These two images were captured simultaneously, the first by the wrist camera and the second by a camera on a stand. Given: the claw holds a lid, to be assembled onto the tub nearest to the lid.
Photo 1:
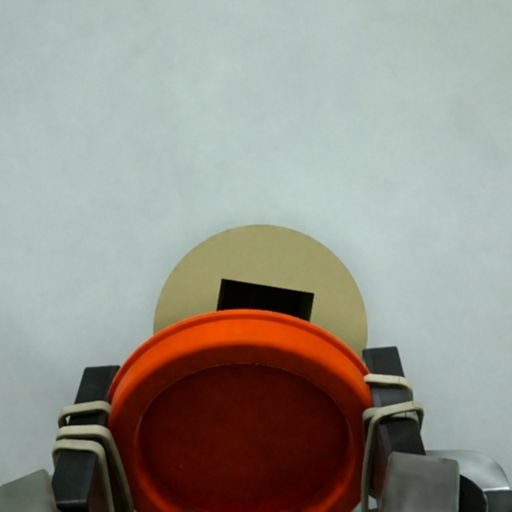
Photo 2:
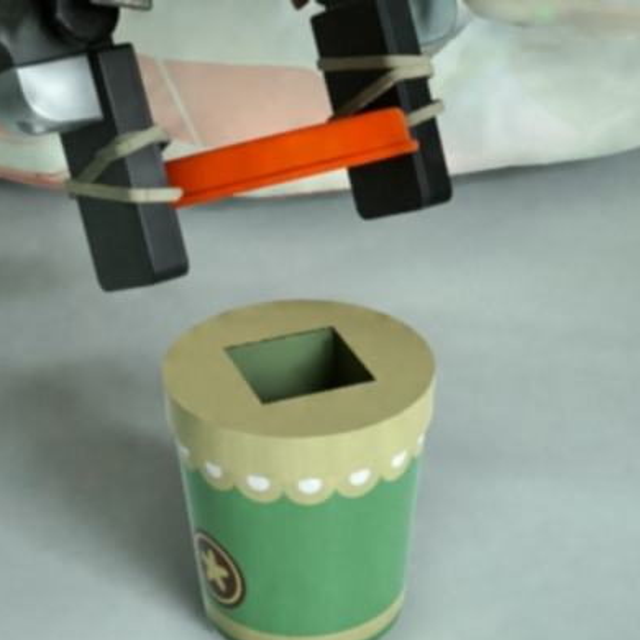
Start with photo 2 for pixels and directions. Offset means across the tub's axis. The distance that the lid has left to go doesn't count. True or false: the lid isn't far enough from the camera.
False

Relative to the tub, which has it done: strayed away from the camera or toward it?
away

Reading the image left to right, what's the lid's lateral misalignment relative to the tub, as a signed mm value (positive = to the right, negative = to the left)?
-4.1 mm

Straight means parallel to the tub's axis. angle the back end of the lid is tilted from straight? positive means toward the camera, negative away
-24°

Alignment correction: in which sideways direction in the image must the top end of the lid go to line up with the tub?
Right

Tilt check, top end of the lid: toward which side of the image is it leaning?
Left

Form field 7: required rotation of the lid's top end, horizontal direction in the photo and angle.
Right, 12°
